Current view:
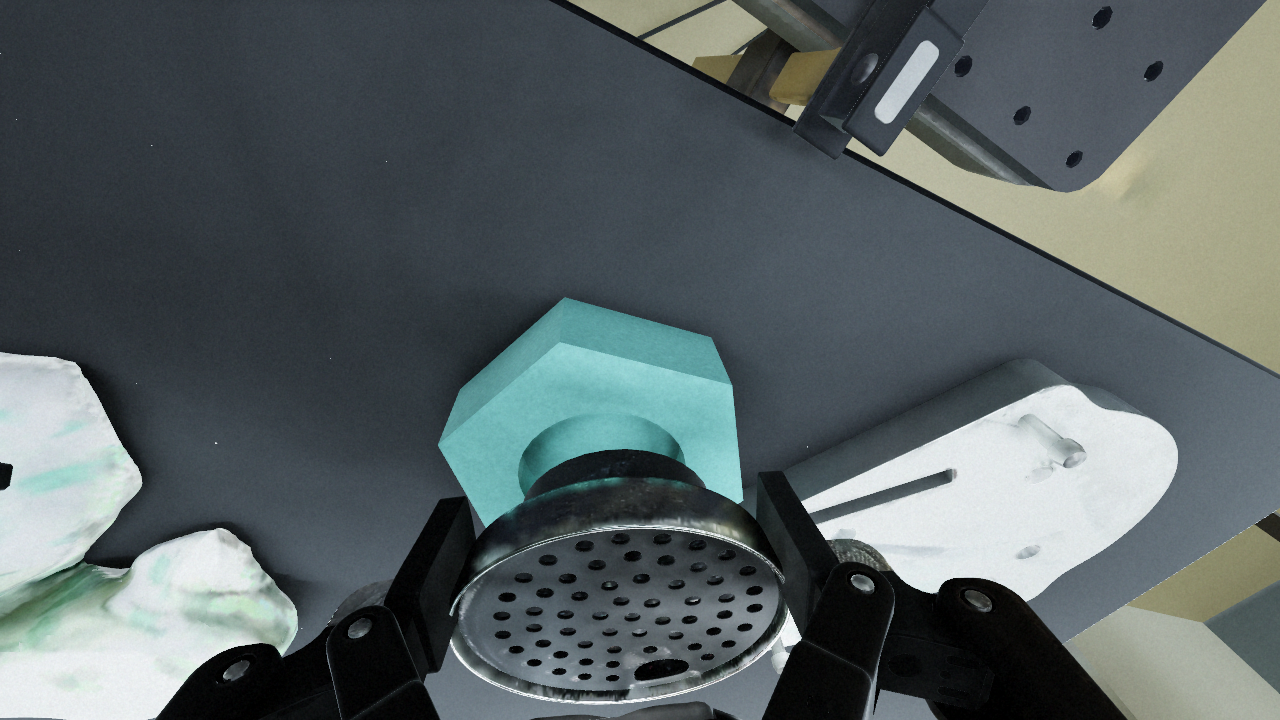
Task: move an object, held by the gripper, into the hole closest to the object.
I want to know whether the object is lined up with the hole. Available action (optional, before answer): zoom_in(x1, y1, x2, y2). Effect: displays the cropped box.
zoom_in(320, 200, 840, 720)
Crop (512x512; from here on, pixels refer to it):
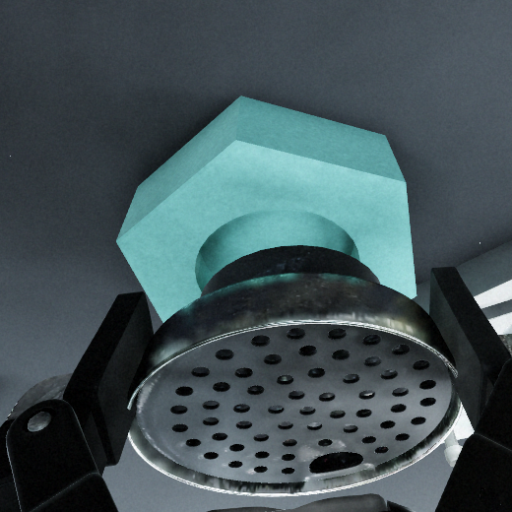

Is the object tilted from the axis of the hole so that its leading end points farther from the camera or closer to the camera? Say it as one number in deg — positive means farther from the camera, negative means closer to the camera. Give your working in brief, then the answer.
Leading end at [292, 311]
30 mm back along its center line: [298, 400]
If it were straight, that would be at [297, 398]
The difference has a component of 1.5 px farther from the camera
At about 2.01 px/mm, that's 1.5 / 2.01 = 0.7 mm
Its tail end leans asin(0.7 / 30) = 1° that way, so its leading end points closer to the camera
Answer: -1

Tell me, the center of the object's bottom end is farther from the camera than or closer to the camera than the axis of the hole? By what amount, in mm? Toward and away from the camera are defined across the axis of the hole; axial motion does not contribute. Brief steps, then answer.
Leading end at [292, 311], hole at [279, 272]
Gap along the axis ≈ 31.7 mm
Pushed straight in, it lands at [288, 244]
Its miss has a component of 26.4 px closer to the camera
Scale that way ≈ 1.81 px/mm
Offset = 26.4 / 1.81 = 14.6 mm
Answer: 14.6 mm closer

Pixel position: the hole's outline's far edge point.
[281, 325]

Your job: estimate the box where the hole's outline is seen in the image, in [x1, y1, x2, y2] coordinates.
[195, 209, 360, 324]

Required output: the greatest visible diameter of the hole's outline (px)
165

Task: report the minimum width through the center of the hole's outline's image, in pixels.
115

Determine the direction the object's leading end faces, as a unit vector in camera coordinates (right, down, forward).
[-0.09, -0.56, 0.83]

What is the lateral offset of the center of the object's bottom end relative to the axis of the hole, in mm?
15.2
